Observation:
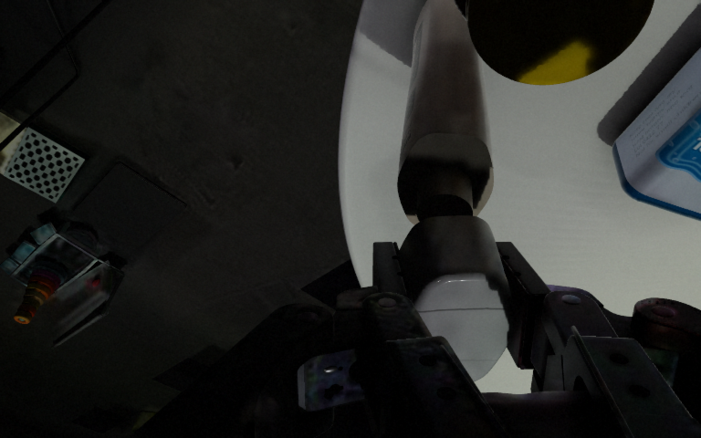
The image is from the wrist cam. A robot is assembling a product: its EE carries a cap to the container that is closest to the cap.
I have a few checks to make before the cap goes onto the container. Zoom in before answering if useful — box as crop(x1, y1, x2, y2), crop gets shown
crop(350, 120, 610, 380)
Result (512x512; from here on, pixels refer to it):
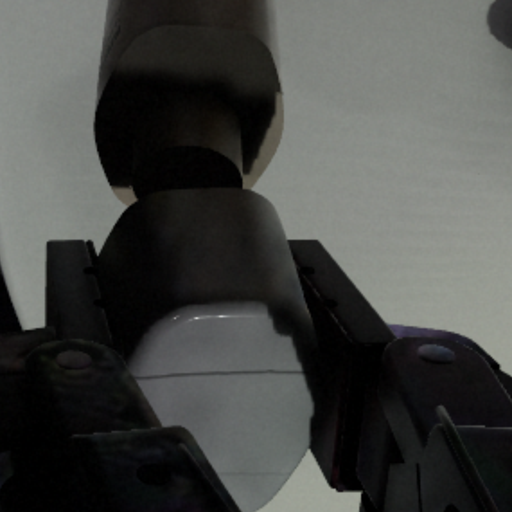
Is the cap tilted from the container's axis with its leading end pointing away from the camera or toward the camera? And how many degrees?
Away, 9°
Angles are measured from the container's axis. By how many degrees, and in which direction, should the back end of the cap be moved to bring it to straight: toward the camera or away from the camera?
9°, away from the camera
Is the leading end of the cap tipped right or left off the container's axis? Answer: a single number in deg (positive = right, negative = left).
-10
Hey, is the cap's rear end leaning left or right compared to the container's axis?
Right
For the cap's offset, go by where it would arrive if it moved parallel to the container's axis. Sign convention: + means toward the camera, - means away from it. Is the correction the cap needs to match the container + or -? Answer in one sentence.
The correction is +.
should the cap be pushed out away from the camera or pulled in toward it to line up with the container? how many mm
pulled in toward the camera, 2.7 mm
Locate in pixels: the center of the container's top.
(187, 184)
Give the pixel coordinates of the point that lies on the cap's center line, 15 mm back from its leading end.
(205, 380)
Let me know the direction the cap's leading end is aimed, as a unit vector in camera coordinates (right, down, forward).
[-0.03, -0.62, 0.78]
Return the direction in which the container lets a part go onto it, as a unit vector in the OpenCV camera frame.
[0.12, -0.75, 0.65]
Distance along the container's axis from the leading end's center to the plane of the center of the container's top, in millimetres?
22.5 mm
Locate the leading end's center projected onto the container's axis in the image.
(186, 295)
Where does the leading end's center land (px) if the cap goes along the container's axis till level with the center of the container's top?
(188, 195)
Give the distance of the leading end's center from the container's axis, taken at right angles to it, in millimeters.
2.7 mm
